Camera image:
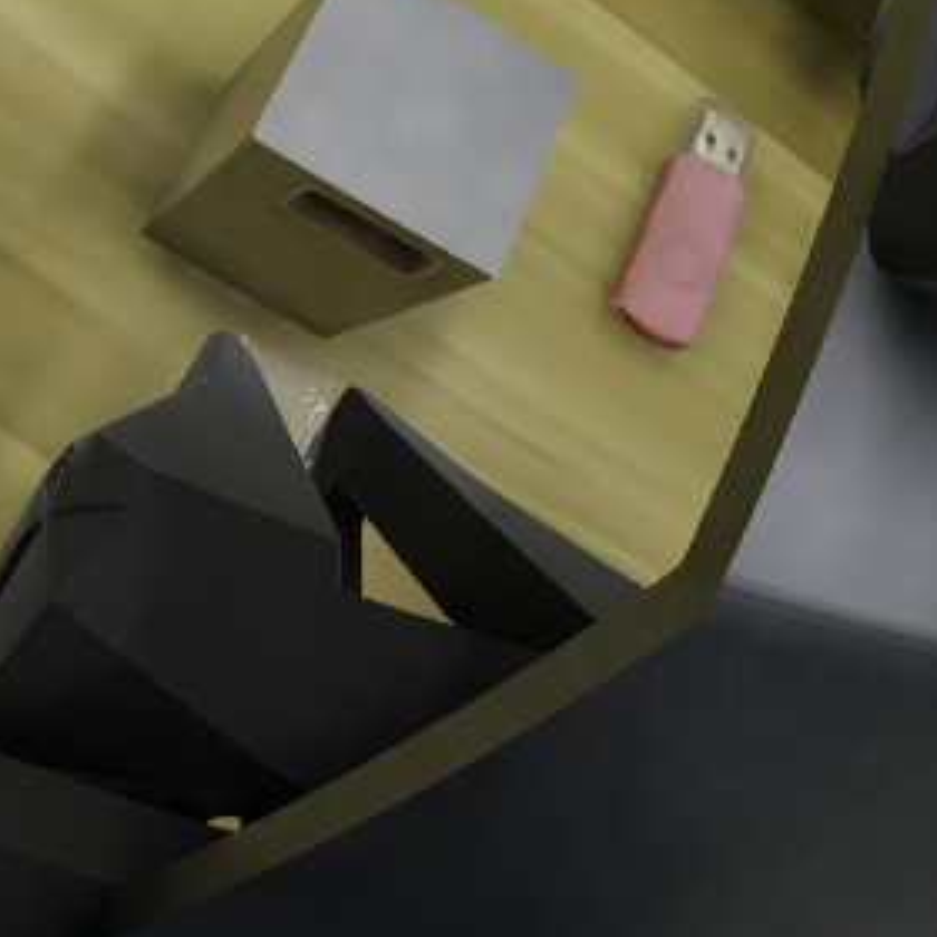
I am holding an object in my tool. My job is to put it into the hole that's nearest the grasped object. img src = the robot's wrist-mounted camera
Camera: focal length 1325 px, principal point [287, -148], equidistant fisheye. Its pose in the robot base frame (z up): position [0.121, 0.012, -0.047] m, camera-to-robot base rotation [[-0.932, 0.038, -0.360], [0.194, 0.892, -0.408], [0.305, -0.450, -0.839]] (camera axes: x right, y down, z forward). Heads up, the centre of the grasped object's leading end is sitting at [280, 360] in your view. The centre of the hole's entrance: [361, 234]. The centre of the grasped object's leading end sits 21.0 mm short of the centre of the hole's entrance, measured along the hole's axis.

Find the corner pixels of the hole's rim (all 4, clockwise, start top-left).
[283, 205], [310, 187], [441, 262], [408, 276]

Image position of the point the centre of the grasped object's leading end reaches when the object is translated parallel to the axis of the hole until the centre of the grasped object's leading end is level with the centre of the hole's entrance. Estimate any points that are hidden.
[348, 223]

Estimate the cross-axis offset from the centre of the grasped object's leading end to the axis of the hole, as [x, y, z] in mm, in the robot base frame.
[-2.0, 1.6, -1.2]

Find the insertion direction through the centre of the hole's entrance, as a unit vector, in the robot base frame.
[-0.62, -0.78, 0.00]

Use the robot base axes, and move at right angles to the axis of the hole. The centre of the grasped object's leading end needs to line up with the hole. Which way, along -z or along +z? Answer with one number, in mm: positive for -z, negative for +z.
1.2

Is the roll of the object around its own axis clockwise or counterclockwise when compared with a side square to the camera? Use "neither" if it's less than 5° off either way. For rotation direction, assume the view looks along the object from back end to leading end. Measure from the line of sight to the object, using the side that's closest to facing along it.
clockwise

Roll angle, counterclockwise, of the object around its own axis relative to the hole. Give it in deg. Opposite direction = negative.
-8

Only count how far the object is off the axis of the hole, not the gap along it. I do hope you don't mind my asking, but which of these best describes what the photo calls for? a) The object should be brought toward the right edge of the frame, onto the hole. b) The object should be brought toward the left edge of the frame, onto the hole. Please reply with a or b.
a

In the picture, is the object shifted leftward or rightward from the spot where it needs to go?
It's shifted leftward.

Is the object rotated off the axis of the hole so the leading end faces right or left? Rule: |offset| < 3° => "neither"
left

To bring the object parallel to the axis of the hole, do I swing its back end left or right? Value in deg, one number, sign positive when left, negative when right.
7

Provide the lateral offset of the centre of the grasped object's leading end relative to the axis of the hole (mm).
2.8 mm
